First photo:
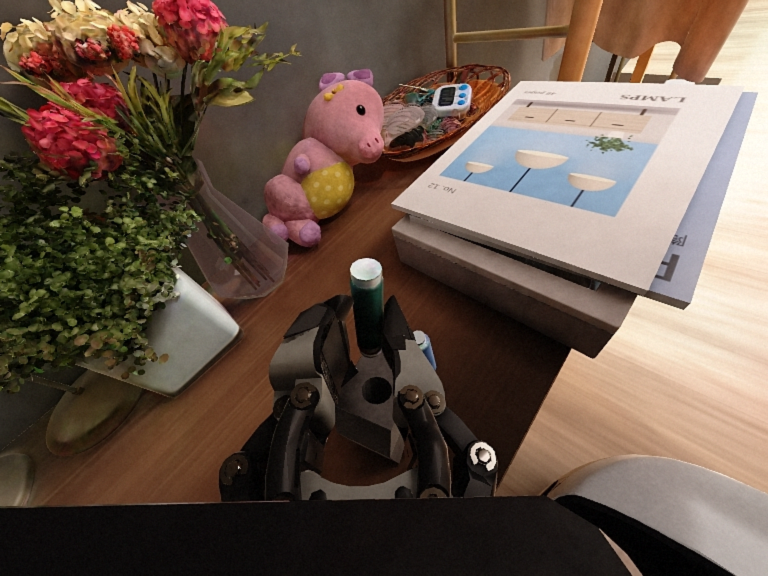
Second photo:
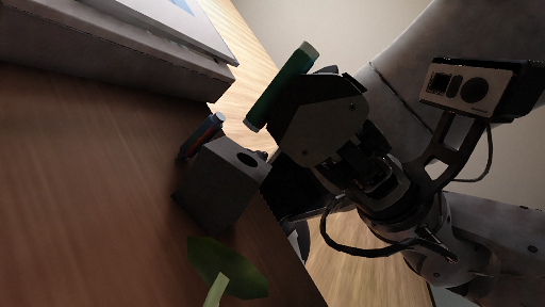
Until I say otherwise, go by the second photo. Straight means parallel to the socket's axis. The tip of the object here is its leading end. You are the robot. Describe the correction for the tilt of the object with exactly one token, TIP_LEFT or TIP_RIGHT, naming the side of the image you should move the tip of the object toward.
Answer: TIP_RIGHT
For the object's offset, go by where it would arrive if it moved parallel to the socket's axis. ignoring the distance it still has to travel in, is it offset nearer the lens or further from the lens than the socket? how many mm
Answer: nearer the lens, 7 mm
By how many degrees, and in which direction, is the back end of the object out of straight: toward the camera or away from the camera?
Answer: 3°, away from the camera
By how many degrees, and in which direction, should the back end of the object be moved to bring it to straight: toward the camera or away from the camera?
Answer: 3°, toward the camera
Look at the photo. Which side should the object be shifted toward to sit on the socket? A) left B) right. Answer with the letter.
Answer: B
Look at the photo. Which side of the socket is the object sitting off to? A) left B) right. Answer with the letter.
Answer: A
